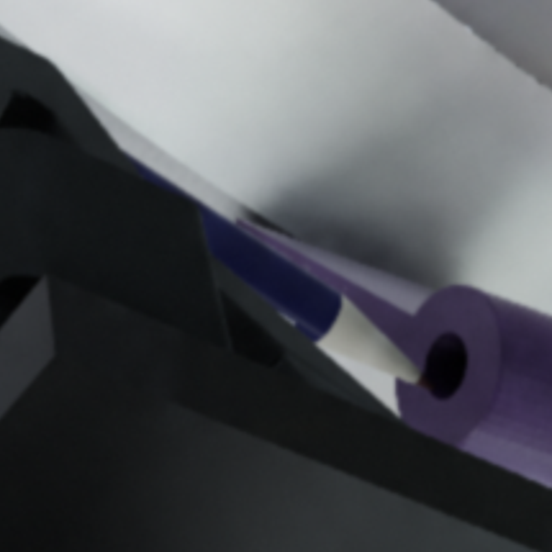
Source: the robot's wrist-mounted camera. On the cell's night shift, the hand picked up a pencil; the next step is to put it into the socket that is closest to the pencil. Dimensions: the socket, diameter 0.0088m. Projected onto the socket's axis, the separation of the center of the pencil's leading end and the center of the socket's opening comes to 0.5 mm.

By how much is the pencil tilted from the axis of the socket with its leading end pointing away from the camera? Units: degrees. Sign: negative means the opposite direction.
-9

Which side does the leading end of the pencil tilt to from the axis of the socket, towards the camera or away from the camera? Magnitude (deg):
9° towards

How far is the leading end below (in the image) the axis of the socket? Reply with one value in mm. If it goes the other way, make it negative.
3

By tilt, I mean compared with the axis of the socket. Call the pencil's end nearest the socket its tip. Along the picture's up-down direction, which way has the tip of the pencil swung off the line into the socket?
Downward

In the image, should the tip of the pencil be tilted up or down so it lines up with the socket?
up

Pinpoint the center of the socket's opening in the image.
[445, 365]

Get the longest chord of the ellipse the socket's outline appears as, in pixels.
69

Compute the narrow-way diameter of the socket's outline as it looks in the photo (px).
41

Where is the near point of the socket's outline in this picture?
[465, 372]

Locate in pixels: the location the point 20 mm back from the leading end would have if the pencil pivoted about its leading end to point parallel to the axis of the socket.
[307, 346]

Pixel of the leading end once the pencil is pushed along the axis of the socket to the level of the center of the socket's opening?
[437, 390]
